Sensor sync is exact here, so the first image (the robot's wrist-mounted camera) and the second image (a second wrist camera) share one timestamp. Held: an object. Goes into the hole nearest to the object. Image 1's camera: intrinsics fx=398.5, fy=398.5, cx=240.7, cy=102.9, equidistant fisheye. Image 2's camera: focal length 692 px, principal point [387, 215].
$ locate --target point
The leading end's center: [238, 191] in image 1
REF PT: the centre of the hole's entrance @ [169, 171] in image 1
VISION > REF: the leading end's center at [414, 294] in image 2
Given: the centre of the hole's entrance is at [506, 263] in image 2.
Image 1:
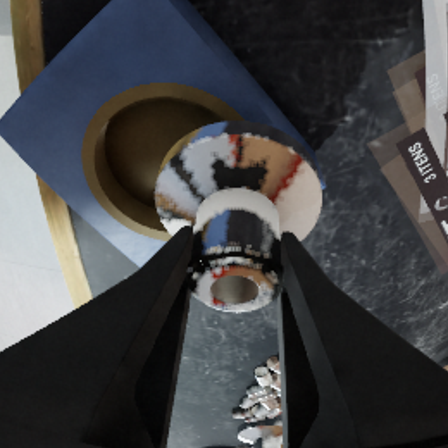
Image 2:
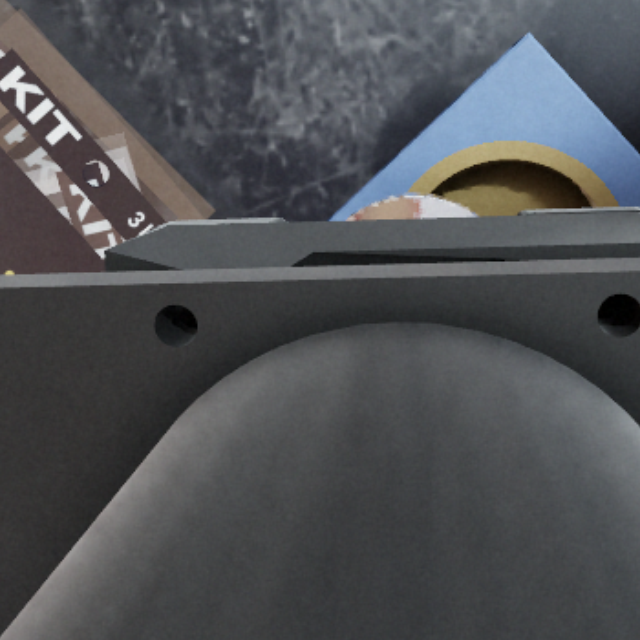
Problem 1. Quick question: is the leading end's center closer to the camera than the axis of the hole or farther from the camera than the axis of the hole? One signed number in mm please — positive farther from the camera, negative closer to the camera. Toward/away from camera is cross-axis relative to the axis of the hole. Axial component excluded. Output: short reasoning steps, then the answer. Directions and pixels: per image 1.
Image 1: leading end at [238, 191], hole at [169, 171]
Image 2: leading end at [414, 294], hole at [506, 263]
Let g be the gap along the axis, d the offset away from image 1's camera, and s the offset to the right in image 1
s ≈ 26.3 mm
In image 1 it looks 0.1 mm out along the axis: 0.54 g + 0.83 d - 0.13 s = 0.1
In image 2 it looks -0.8 mm out along the axis: 0.26 g - 0.86 d - 0.44 s = -0.8
Solving: g = 17.6 mm, d = -7.2 mm
So: -7.2
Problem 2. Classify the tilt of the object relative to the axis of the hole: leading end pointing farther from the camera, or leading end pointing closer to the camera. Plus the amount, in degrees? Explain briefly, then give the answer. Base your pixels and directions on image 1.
If it were straight, the object would be seen about 34° from end-on
It's seen about 39° from end-on
Its rear end leans 39 - 34 = 5° farther from the camera, so its leading end points closer to the camera
So: 5° closer
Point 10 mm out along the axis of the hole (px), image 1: [165, 185]
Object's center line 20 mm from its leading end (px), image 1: [237, 231]
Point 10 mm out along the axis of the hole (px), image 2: [509, 272]
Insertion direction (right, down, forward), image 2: [0.08, -0.17, 0.98]
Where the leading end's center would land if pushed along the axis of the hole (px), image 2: [416, 277]
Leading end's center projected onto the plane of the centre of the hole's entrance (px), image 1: [238, 166]
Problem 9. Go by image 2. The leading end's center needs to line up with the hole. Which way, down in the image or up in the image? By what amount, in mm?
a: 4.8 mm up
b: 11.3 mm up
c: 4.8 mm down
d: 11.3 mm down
a
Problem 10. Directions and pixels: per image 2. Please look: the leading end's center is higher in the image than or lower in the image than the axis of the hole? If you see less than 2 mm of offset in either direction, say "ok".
Lower
